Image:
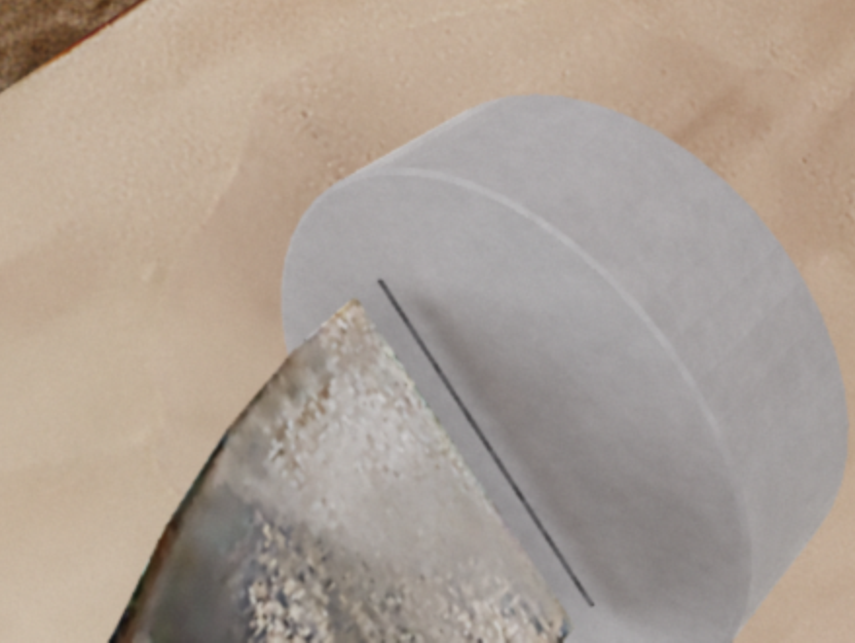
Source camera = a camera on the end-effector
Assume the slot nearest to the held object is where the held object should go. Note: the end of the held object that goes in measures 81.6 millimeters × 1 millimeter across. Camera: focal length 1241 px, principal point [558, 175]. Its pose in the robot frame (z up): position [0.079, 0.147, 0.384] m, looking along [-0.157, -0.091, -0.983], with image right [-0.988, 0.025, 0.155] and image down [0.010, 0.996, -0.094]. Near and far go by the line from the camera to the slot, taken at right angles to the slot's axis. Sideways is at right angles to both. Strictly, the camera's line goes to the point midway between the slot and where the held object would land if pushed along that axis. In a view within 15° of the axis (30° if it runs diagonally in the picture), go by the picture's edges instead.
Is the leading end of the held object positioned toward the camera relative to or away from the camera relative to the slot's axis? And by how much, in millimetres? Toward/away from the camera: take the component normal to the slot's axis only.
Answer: toward, 2.5 mm

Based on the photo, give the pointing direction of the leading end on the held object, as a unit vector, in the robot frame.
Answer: [-0.55, -0.37, -0.75]

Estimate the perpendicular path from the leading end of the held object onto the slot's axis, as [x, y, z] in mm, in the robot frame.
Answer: [1.1, 0.9, -2.1]

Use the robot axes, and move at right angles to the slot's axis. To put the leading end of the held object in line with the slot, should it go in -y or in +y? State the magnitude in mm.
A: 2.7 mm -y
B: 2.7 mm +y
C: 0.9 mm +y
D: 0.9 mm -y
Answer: C

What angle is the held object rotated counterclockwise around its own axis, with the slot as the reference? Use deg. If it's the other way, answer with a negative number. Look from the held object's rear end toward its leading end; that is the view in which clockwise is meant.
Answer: 0

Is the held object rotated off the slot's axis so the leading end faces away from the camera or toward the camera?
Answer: away

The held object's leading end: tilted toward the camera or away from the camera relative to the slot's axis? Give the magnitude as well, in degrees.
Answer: away, 15°
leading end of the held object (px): [465, 463]
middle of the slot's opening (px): [486, 443]
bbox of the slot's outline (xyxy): [378, 280, 592, 606]
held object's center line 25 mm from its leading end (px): [400, 529]
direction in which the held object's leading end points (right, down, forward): [0.42, -0.30, 0.85]
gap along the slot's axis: 8.6 mm
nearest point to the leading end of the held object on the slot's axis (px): [459, 466]
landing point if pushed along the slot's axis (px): [491, 439]
